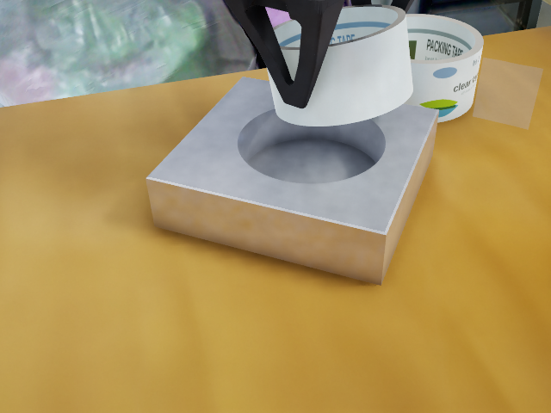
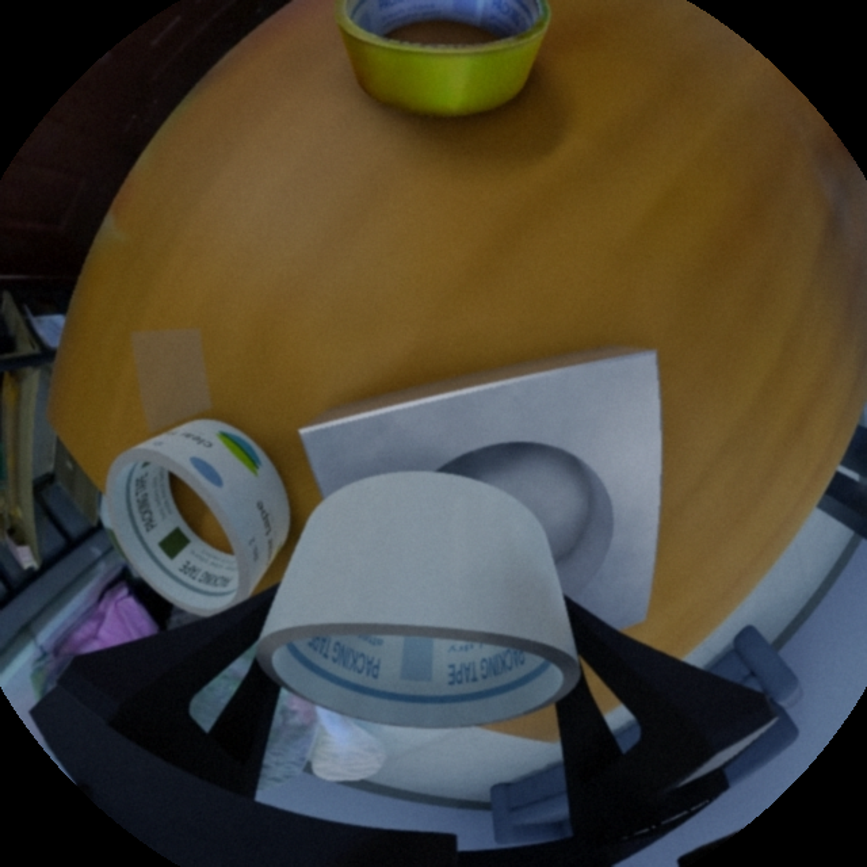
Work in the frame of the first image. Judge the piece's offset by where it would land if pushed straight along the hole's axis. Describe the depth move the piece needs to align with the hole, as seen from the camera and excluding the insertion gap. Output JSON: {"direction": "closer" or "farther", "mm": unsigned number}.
{"direction": "closer", "mm": 26.2}
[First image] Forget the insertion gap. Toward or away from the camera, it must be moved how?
Toward the camera
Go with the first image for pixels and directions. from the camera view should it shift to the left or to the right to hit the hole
to the left
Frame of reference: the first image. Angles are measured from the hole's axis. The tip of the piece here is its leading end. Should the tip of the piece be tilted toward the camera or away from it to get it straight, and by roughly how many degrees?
Away from the camera, 8°
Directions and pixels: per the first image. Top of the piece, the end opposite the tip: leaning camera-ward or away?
Away
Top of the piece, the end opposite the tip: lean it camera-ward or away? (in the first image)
Camera-ward
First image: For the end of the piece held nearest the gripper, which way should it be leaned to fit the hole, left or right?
right
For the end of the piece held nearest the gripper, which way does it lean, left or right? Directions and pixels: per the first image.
left
